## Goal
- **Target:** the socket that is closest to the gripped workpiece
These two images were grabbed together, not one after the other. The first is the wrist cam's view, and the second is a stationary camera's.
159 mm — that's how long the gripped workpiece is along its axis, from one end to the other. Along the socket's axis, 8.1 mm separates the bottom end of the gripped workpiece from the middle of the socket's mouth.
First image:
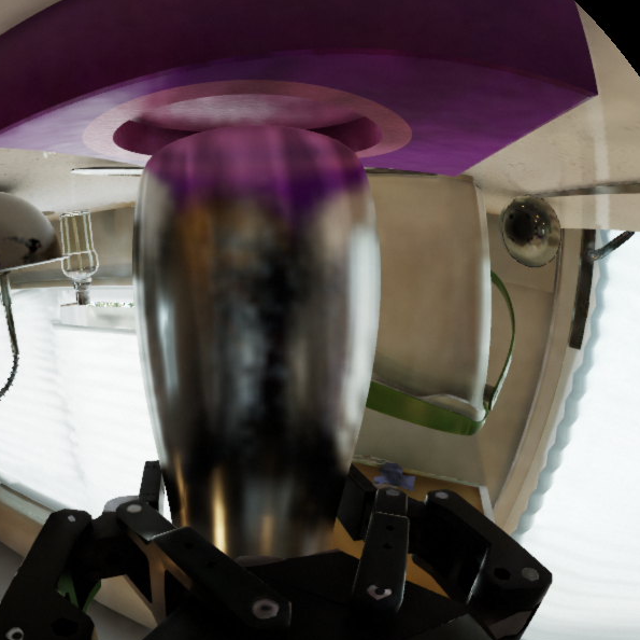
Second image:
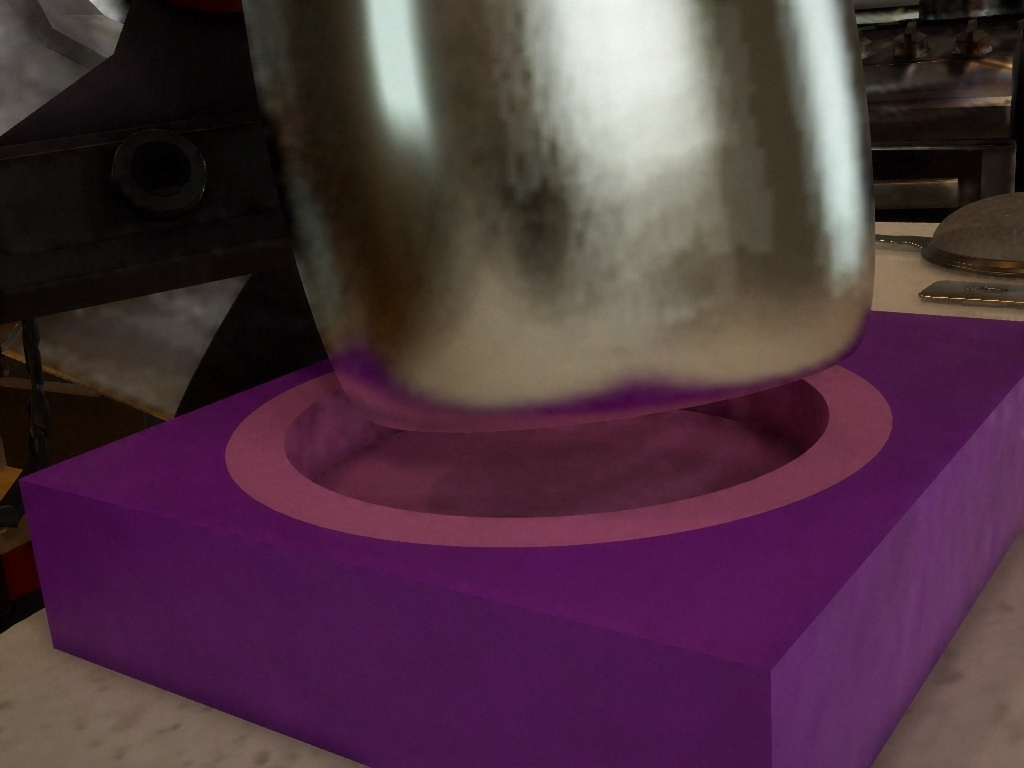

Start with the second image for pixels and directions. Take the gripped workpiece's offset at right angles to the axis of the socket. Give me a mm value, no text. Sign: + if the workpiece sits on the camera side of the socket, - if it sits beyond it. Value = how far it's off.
9
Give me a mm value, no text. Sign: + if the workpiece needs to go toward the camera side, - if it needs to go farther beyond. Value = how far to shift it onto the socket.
-9
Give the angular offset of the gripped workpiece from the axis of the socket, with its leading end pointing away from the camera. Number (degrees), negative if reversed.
-8
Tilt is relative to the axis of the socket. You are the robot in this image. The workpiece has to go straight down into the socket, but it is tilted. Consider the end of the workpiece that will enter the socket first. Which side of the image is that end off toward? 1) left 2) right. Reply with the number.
2
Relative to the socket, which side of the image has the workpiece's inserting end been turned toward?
Right
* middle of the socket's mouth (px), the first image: [249, 137]
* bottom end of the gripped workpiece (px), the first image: [253, 166]
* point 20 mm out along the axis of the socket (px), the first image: [252, 194]
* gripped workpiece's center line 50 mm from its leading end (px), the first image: [261, 302]
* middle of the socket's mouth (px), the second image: [552, 411]
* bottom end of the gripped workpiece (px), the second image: [605, 376]
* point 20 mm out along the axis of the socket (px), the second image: [544, 292]
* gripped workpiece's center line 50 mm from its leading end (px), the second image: [557, 47]
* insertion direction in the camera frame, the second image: [0.08, 0.95, 0.29]
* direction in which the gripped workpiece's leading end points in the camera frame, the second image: [0.15, 0.98, 0.15]
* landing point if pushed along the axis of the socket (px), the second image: [608, 425]
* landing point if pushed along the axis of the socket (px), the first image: [252, 144]
